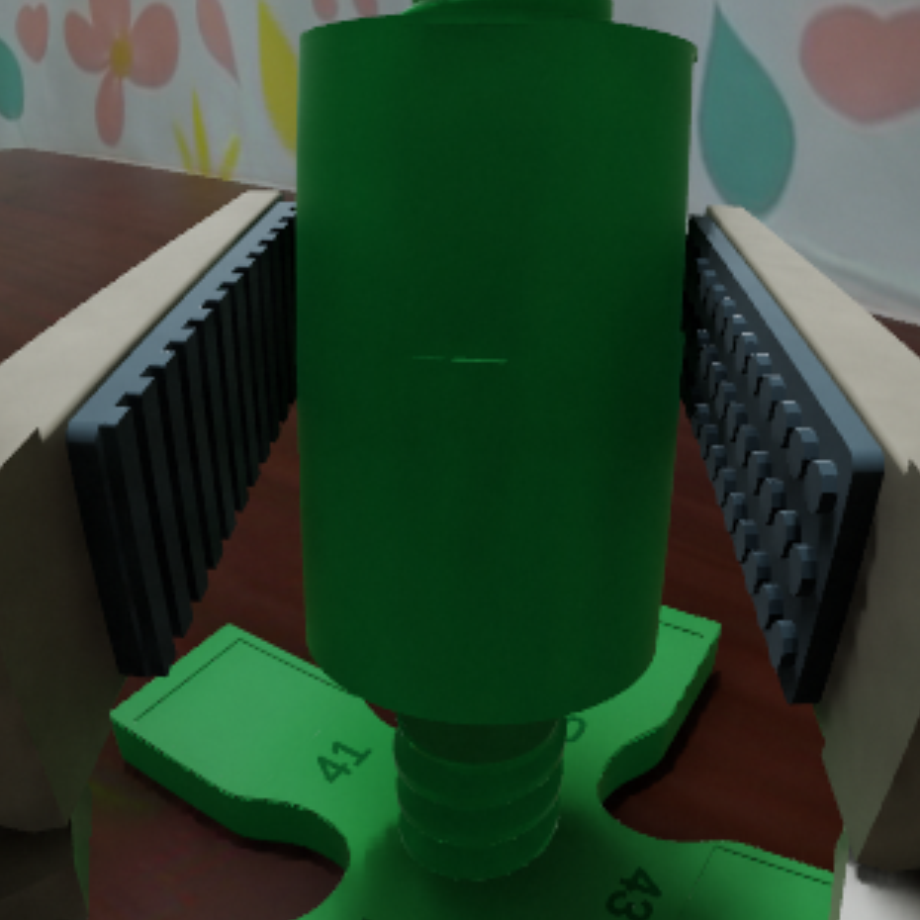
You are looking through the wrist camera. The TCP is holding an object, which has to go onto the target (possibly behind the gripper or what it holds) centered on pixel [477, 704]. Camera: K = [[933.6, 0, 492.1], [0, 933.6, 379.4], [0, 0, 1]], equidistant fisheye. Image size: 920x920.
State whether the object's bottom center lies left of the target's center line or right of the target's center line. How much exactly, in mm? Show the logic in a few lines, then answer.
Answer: Bottom at [481, 627], target at [477, 704]
Gap along the axis ≈ 15.5 mm
Pushed straight on, it lands at [480, 717]
Its miss has a component of 3.8 px right
Scale that way ≈ 7.63 px/mm
Offset = 3.8 / 7.63 = 0.5 mm
So: 0.5 mm right
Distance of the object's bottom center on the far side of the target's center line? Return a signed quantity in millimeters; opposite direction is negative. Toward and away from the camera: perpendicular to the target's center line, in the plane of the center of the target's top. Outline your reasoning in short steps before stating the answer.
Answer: Bottom at [481, 627], target at [477, 704]
Gap along the axis ≈ 15.5 mm
Pushed straight on, it lands at [480, 717]
Its miss has a component of 13.2 px towards the camera
Scale that way ≈ 5.27 px/mm
Offset = 13.2 / 5.27 = 2.5 mm
So: -2.5
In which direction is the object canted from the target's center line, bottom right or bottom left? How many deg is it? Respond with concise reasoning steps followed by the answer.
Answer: Bottom at [481, 627]
50 mm back along its center line: [493, 202]
If it were straight, that would be at [487, 216]
The difference has a component of 7.1 px right
At about 9.87 px/mm, that's 7.1 / 9.87 = 0.7 mm
Its top leans asin(0.7 / 50) = 1° that way, so its bottom points left
So: 1 degree left
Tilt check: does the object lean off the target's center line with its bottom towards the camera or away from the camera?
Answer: Towards
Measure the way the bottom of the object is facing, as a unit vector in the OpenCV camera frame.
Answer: [-0.03, 0.97, 0.22]
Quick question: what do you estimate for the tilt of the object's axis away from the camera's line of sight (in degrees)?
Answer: 62
